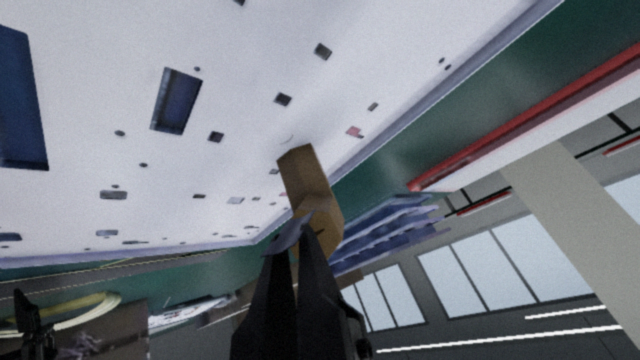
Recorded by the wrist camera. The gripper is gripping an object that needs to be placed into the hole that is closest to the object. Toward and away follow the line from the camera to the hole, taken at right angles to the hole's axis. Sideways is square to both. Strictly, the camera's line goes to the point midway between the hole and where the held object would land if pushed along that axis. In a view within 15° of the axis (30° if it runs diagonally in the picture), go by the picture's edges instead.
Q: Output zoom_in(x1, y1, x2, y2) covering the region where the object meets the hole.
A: zoom_in(250, 140, 360, 250)
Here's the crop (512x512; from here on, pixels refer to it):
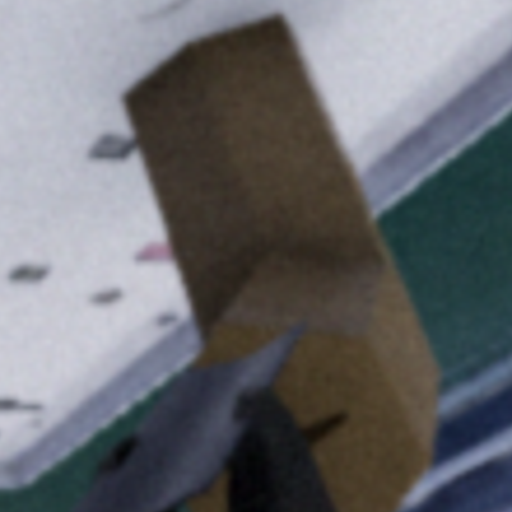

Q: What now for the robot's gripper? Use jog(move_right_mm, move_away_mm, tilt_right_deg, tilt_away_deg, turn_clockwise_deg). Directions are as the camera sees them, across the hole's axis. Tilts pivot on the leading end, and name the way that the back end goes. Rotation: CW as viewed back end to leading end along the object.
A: jog(8.4, 12.3, 2, -4, 0)
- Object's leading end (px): (244, 353)
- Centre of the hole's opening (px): (286, 449)
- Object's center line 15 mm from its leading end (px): (199, 421)
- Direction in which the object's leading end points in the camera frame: [0.20, -0.26, 0.95]
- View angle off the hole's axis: 28°
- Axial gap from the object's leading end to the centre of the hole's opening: 9 mm
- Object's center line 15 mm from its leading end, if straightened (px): (210, 414)
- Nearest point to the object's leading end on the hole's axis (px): (272, 485)
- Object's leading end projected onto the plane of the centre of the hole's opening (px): (261, 325)
